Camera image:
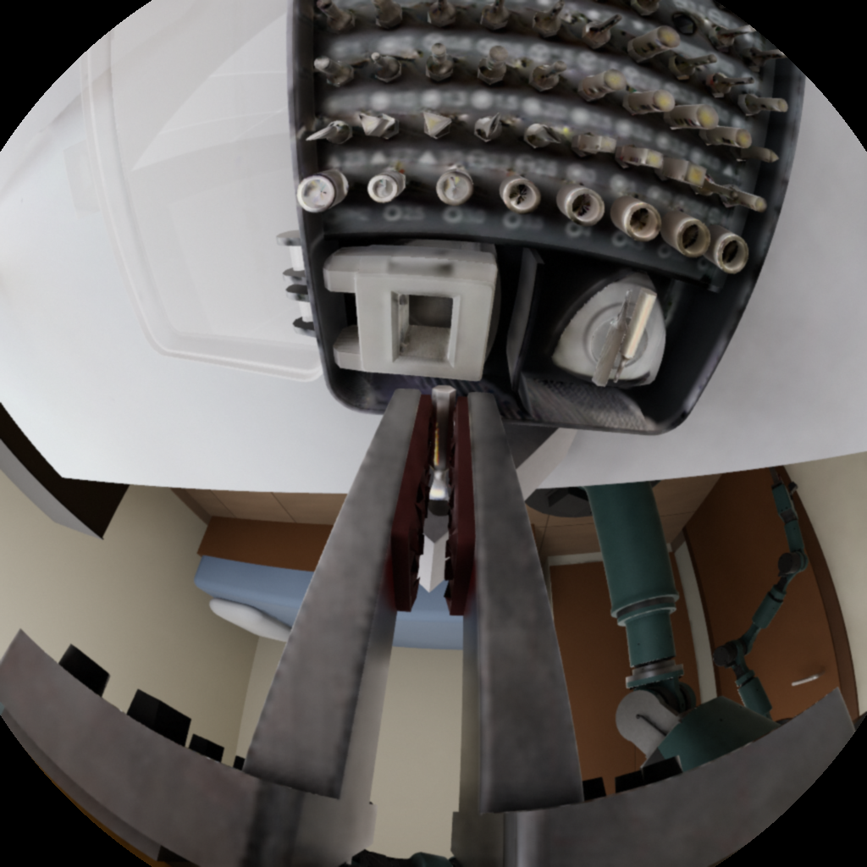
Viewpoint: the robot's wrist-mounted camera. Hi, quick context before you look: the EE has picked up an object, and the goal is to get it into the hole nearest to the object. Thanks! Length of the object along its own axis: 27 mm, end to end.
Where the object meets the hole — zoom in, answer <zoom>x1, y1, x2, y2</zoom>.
<zoom>380, 370, 550, 540</zoom>
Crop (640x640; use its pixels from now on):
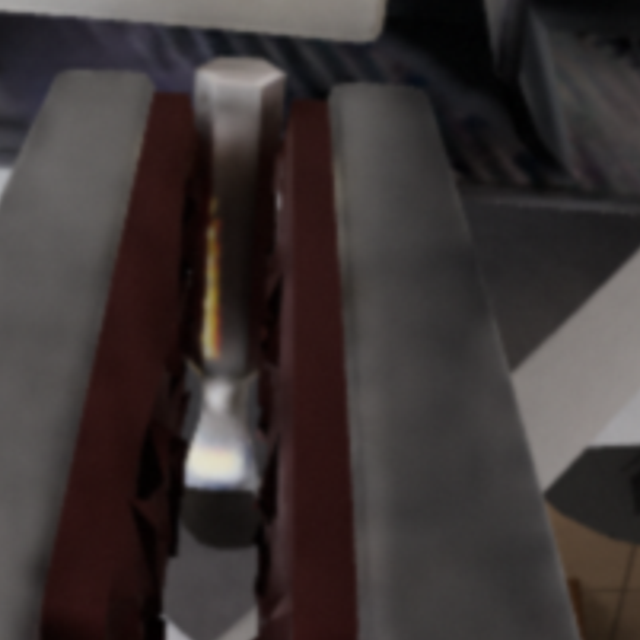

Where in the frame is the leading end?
(220, 486)

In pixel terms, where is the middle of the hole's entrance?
(227, 507)

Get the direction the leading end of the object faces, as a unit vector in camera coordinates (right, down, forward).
[-0.03, 0.88, 0.48]

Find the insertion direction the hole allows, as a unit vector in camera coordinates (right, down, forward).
[-0.04, 0.69, 0.73]

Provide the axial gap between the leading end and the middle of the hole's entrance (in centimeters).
0.31 cm

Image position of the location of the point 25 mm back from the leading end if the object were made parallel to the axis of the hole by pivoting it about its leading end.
(246, 199)

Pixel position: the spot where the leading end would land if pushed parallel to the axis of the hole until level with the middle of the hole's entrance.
(217, 512)

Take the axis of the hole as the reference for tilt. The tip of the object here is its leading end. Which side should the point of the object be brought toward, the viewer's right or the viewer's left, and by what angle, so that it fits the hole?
The viewer's left, 2°

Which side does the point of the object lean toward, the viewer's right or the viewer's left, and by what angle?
The viewer's right, 2°

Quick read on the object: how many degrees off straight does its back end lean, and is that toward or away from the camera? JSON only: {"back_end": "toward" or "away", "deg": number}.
{"back_end": "away", "deg": 18}

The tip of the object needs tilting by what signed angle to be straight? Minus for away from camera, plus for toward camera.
-18°

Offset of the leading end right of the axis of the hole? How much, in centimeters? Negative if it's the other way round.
-0.06

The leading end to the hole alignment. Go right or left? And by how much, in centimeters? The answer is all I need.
right, 0.06 cm

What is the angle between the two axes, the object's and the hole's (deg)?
18°

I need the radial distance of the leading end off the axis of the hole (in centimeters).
0.07 cm
